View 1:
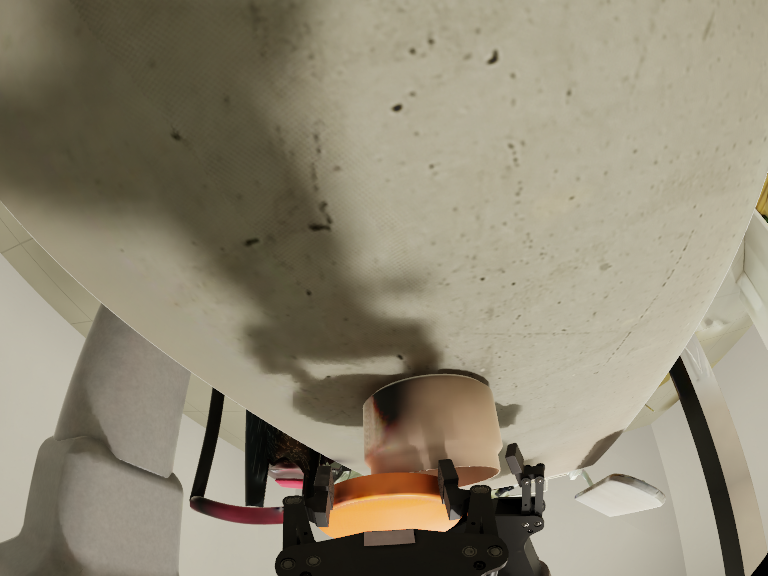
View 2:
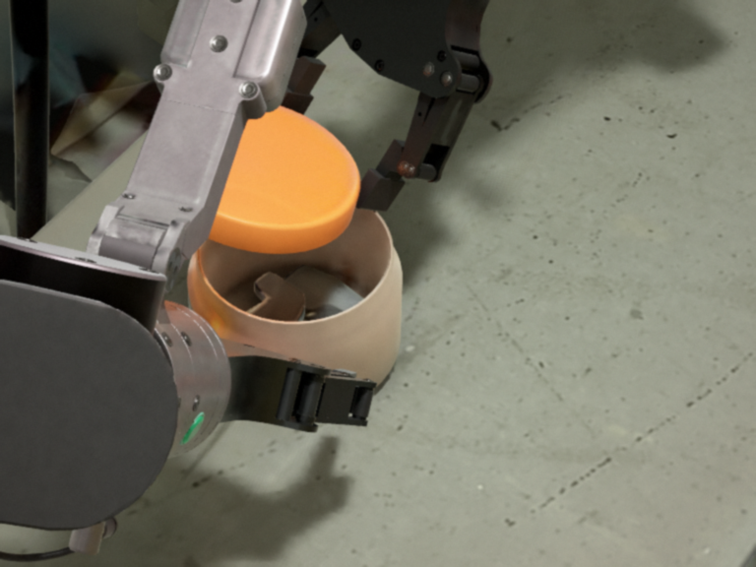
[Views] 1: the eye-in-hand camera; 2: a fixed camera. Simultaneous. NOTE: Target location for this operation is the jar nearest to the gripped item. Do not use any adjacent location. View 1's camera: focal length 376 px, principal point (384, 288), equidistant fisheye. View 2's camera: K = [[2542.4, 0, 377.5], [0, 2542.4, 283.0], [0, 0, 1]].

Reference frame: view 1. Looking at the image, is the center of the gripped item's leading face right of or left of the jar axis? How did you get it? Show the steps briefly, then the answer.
Leading end at (388, 505), jar at (436, 481)
Gap along the axis ≈ 13.7 mm
Pushed straight on, it lands at (387, 484)
Its miss has a component of 48.8 px left
Scale that way ≈ 1.57 px/mm
Offset = 48.8 / 1.57 = 31.1 mm
=> left
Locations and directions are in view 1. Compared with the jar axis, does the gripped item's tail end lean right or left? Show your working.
Leading end at (388, 505)
10 mm back along its center line: (389, 519)
If it were straight, that would be at (389, 520)
The difference has a component of 0.6 px right
At about 1.63 px/mm, that's 0.6 / 1.63 = 0.4 mm
Its tail end leans asin(0.4 / 10) = 2° that way, so its leading end points left
=> right
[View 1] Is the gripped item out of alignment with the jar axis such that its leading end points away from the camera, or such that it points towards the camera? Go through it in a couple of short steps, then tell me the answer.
If it were straight, the gripped item would be seen about 83° from end-on
It's seen about 67° from end-on
Its tail end leans 83 - 67 = 16° towards the camera, so its leading end points away from the camera
=> away
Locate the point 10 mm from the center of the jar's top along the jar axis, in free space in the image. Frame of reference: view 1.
(437, 496)
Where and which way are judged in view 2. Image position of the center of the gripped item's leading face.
(250, 185)
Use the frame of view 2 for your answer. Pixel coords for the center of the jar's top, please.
(294, 250)
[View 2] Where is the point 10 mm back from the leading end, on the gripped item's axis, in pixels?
(255, 166)
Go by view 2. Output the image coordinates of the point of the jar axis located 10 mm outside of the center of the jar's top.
(294, 234)
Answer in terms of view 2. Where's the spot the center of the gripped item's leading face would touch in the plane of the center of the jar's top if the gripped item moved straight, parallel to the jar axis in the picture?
(251, 207)
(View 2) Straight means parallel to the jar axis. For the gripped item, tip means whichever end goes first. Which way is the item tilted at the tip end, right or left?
Left
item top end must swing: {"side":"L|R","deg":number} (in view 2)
{"side":"L","deg":14}
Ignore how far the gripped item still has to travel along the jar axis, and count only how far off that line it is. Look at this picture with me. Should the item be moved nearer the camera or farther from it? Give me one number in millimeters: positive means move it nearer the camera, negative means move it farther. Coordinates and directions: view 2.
+25.5 mm
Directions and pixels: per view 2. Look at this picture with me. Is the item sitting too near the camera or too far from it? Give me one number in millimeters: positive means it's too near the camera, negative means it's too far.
-25.5 mm
